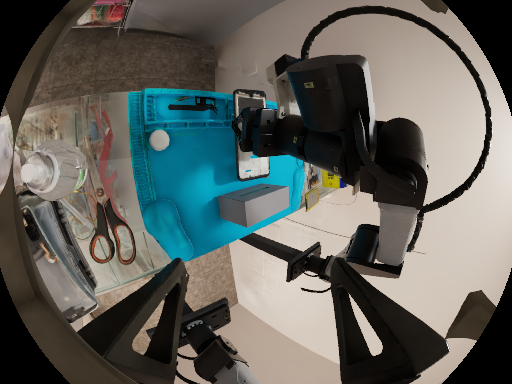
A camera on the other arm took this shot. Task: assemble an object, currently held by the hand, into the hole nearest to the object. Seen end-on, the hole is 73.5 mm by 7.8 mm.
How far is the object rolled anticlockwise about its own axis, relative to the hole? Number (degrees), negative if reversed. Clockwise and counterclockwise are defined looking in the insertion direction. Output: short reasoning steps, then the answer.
Across its leading end, its midline runs from [240, 181] to [267, 176]
Matched to the hole, that would run from [242, 182] to [265, 176]
So it's rolled about 10° clockwise
Answer: -10
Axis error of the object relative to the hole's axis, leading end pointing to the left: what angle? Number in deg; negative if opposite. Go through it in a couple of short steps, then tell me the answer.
Leading end at [254, 178]
50 mm back along its center line: [252, 152]
If it were straight, that would be at [252, 152]
The difference has a component of 0.2 px to the right
At about 0.55 px/mm, that's 0.2 / 0.55 = 0.4 mm
Its tail end leans asin(0.4 / 50) = 0° that way
Answer: 0
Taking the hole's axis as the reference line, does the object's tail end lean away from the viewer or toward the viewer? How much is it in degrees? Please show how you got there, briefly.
If it were straight, the object would be seen about 80° from end-on
It's seen about 80° from end-on
Its tail end leans 80 - 80 = 0°
Answer: 0 deg
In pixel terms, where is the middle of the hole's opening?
[255, 191]
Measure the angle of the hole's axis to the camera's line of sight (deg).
76 deg
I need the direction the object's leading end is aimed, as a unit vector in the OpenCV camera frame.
[0.07, 0.97, 0.25]
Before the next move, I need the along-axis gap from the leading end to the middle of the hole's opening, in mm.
25.3 mm
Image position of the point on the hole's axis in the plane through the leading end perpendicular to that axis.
[254, 178]
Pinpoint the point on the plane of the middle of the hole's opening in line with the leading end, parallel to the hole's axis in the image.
[255, 192]
